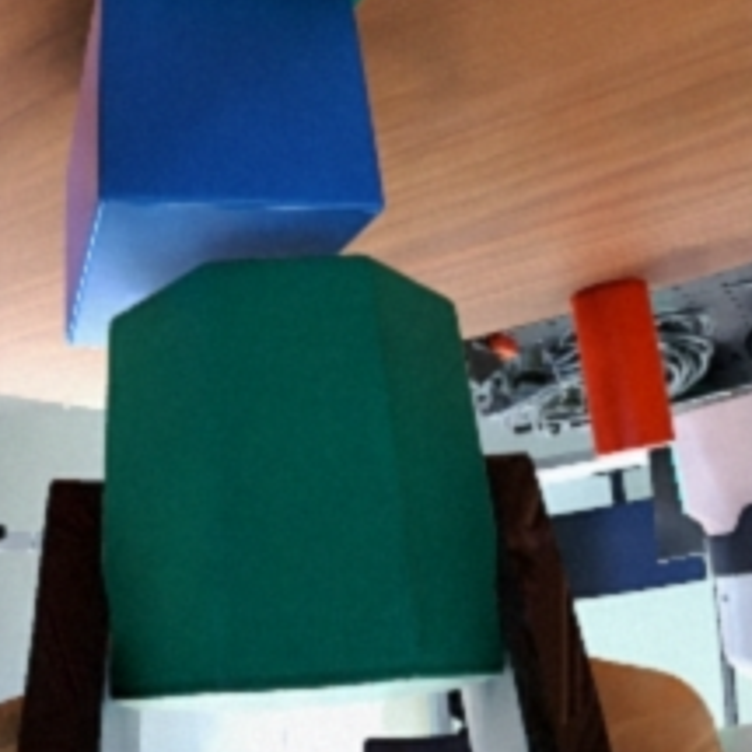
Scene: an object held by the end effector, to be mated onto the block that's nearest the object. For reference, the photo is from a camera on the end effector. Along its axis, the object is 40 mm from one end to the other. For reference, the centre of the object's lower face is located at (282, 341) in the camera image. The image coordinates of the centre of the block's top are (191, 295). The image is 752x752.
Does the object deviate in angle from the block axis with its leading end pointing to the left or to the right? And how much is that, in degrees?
Right, 1°

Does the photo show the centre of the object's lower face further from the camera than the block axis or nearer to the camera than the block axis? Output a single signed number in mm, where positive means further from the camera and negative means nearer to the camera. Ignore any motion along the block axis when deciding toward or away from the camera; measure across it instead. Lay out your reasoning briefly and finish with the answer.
Leading end at (282, 341), block at (191, 295)
Gap along the axis ≈ 8.7 mm
Pushed straight on, it lands at (276, 269)
Its miss has a component of 20.6 px nearer to the camera
Scale that way ≈ 2.41 px/mm
Offset = 20.6 / 2.41 = 8.5 mm
Answer: -8.5

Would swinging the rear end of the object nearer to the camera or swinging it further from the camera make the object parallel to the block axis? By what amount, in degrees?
Further, 14°
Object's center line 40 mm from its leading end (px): (308, 699)
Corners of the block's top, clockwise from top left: (96, 198), (391, 209), (245, 348), (64, 347)
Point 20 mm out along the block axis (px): (199, 453)
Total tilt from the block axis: 14°
